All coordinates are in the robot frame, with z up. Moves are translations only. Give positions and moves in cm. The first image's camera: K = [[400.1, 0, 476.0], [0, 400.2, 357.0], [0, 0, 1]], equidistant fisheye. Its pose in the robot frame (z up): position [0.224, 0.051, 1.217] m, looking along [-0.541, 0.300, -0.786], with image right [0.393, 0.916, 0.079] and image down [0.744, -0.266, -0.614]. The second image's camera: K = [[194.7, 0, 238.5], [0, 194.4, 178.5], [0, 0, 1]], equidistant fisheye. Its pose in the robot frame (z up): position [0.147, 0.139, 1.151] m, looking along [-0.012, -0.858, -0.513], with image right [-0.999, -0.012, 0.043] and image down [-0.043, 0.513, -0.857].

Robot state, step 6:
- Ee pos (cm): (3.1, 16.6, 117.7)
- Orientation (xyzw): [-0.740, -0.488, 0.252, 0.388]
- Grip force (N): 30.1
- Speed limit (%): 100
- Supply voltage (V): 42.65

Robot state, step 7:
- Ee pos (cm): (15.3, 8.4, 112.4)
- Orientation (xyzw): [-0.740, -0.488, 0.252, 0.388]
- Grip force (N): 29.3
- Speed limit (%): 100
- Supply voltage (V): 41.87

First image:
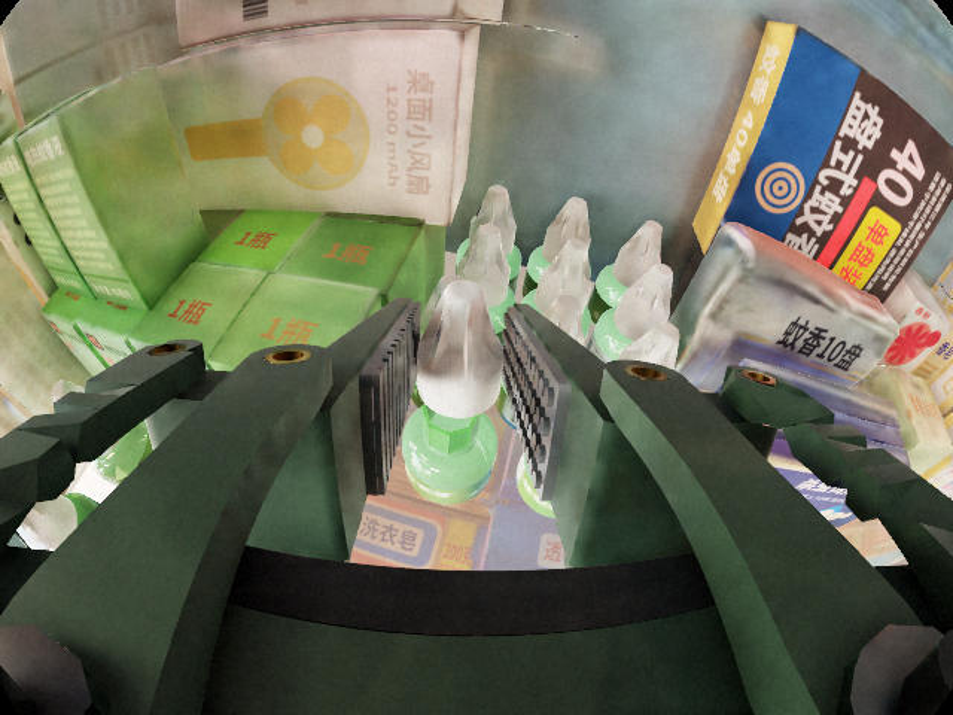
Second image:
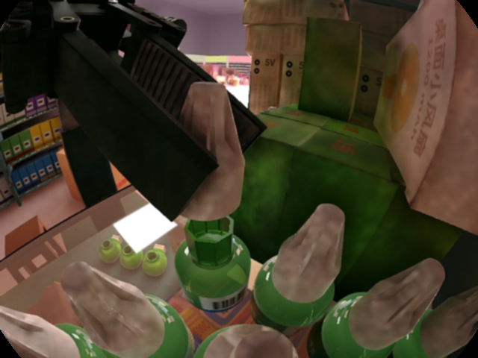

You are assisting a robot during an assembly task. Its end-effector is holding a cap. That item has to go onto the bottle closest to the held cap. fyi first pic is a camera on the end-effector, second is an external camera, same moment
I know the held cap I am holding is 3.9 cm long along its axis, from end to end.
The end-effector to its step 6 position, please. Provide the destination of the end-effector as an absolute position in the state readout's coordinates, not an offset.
(3.1, 16.6, 117.7)

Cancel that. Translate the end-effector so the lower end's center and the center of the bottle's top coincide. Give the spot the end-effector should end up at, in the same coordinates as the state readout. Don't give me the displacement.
(15.2, 8.2, 110.8)

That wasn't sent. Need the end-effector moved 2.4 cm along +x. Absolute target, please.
(17.7, 8.4, 112.4)
